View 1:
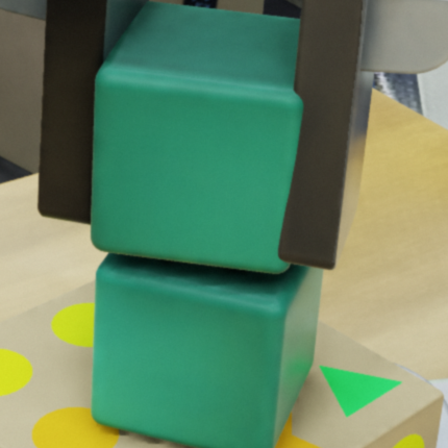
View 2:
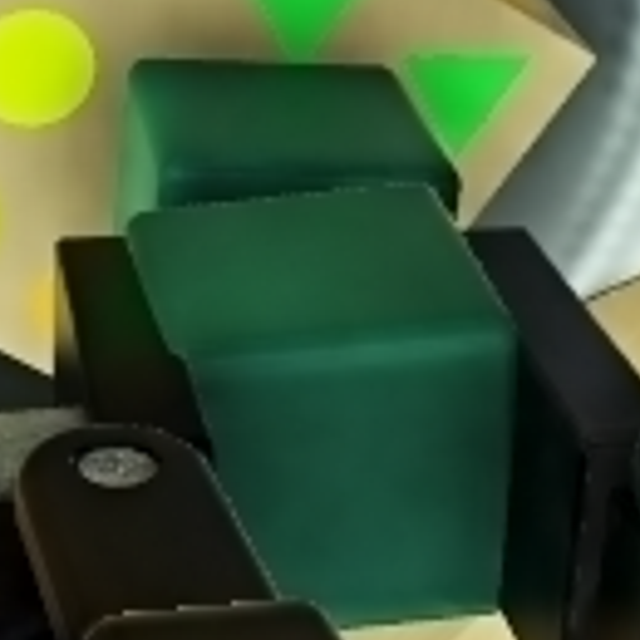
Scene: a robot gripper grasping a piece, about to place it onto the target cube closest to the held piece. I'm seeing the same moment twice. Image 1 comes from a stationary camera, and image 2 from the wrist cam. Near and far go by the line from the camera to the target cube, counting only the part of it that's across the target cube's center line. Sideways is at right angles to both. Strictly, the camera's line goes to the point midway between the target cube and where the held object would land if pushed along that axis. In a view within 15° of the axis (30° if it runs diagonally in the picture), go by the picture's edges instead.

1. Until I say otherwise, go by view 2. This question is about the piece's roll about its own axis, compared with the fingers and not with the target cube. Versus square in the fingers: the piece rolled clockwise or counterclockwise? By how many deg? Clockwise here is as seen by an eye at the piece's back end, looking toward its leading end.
5° counterclockwise
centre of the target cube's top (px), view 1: (216, 239)
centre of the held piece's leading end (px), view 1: (203, 219)
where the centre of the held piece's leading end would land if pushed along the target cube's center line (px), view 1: (202, 237)
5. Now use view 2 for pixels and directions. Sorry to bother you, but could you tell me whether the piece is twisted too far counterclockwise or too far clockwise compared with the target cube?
Counterclockwise
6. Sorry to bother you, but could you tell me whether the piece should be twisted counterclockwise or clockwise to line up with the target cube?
Clockwise
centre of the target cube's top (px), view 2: (298, 306)
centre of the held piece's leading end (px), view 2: (282, 326)
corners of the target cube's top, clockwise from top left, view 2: (165, 166), (467, 176), (422, 437), (137, 429)
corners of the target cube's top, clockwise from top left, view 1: (158, 179), (330, 214), (282, 307), (92, 266)
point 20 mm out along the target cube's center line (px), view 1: (226, 105)
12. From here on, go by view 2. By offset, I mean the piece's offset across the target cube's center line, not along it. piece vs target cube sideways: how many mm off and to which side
2 mm, left
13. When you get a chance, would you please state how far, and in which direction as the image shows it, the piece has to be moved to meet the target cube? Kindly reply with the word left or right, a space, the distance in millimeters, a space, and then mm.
right 2 mm
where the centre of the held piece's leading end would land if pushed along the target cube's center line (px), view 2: (275, 309)
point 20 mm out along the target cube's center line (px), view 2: (348, 432)
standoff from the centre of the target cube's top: 3 mm
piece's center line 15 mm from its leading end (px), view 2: (317, 420)
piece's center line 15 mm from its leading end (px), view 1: (210, 118)
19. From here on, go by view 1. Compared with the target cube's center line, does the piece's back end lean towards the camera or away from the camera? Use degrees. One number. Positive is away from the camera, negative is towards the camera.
0
